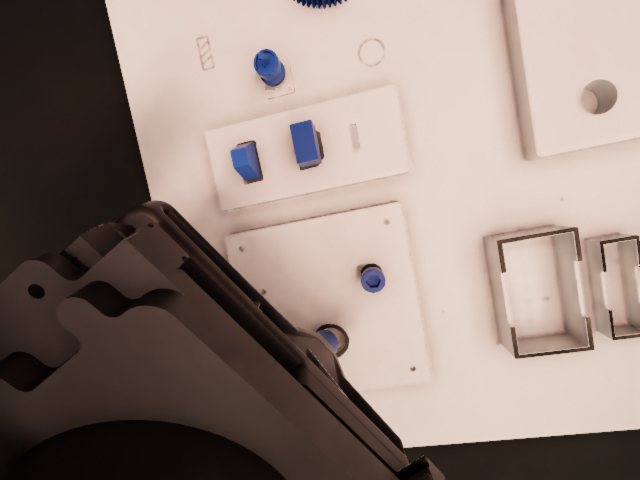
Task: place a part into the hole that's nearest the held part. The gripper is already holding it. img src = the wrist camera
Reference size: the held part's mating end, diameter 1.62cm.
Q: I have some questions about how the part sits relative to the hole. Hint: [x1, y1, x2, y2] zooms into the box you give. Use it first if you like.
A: [280, 280, 380, 380]
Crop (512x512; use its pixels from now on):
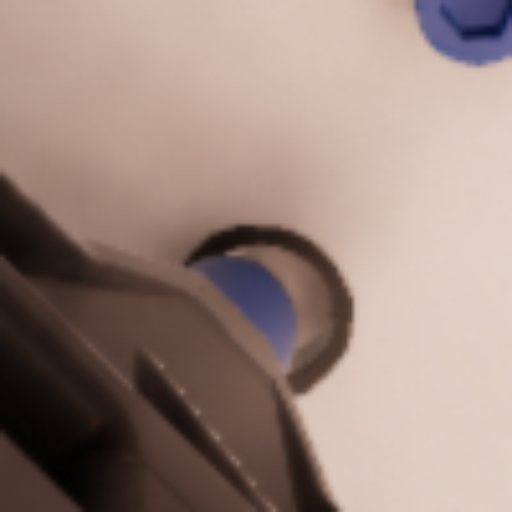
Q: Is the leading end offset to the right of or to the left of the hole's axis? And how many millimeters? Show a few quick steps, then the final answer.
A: Leading end at (230, 323), hole at (263, 313)
Gap along the axis ≈ 6.9 mm
Pushed straight in, it lands at (237, 299)
Its miss has a component of 28.9 px left
Scale that way ≈ 8.31 px/mm
Offset = 28.9 / 8.31 = 3.5 mm
Final answer: Left, 3.5 mm
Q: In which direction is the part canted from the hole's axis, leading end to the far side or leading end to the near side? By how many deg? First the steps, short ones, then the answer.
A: Leading end at (230, 323)
10 mm back along its center line: (210, 348)
If it were straight, that would be at (219, 361)
The difference has a component of 9.3 px to the near side
At about 8.54 px/mm, that's 9.3 / 8.54 = 1.1 mm
Its rear end leans asin(1.1 / 10) = 6° that way, so its leading end points to the far side
Final answer: Far side, 6°
